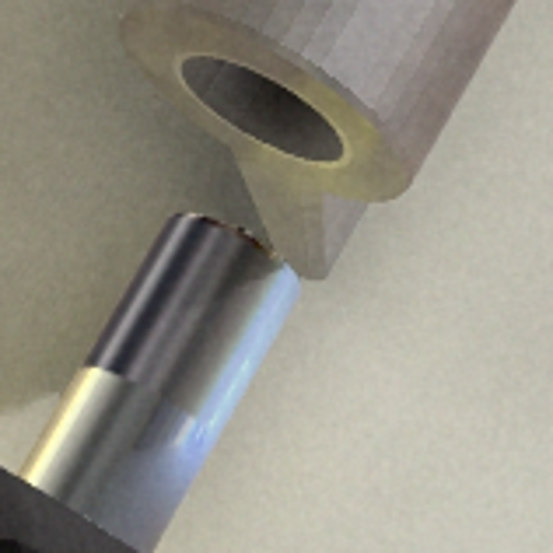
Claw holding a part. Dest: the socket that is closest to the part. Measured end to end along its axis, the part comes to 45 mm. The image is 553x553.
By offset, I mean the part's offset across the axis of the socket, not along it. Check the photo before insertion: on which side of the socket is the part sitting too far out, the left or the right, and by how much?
The right, 3.2 mm
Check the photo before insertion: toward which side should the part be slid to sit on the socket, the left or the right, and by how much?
The left, 3.2 mm
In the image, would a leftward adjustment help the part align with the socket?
Yes
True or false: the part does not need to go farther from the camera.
True
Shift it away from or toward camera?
Toward
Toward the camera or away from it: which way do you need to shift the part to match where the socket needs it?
Toward
